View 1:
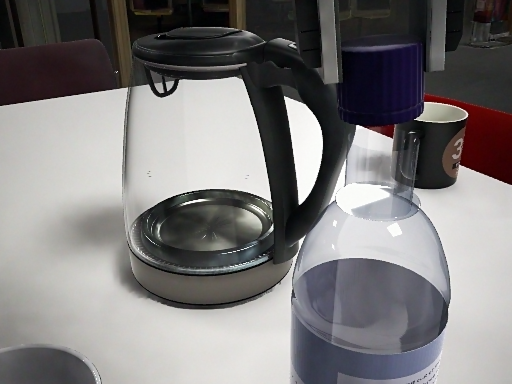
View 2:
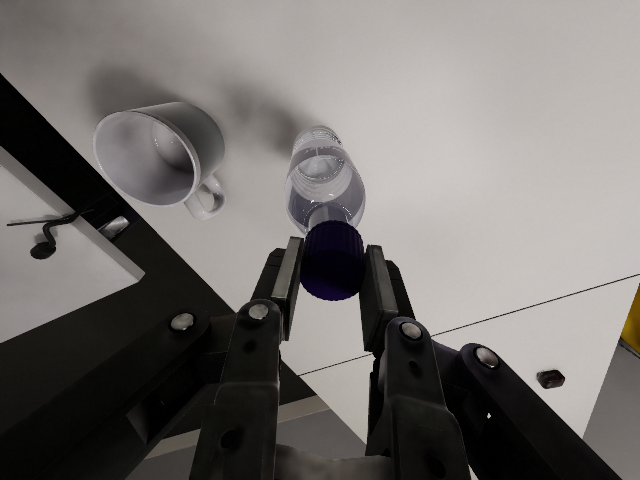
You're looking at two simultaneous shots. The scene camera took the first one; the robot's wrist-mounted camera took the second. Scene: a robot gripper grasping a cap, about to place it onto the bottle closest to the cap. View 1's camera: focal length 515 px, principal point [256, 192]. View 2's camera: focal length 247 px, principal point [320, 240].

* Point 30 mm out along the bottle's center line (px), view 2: [332, 253]
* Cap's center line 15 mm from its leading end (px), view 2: [332, 263]
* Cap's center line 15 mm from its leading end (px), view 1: [379, 71]
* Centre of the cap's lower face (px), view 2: [333, 245]
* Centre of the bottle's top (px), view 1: [377, 198]
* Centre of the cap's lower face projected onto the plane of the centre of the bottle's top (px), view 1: [372, 191]
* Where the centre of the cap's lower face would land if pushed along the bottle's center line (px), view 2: [329, 216]
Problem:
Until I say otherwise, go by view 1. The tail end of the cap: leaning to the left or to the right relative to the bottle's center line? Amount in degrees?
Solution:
6.1° left
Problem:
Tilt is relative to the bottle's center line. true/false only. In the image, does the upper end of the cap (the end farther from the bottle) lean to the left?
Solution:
true
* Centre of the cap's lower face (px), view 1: [380, 113]
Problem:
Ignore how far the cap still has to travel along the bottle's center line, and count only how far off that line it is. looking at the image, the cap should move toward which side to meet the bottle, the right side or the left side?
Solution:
the right side
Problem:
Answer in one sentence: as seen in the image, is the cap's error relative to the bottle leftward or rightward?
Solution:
Its error is leftward.
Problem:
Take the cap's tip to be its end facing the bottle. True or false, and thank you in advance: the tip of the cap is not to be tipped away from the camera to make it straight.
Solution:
True
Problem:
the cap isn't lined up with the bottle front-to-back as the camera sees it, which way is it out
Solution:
back, away from the camera
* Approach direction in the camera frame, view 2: [-0.04, -0.55, 0.84]
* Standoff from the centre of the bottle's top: 30.8 mm
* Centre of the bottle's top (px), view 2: [328, 225]
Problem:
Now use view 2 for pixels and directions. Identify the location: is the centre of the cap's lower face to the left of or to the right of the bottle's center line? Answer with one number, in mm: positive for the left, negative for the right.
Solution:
-1.1
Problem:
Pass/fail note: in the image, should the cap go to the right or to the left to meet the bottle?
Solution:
To the left
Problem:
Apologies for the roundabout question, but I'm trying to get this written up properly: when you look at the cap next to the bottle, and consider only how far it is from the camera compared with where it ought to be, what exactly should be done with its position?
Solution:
Move it farther from the camera
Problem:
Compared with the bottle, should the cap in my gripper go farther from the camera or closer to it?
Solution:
It should go farther from the camera.
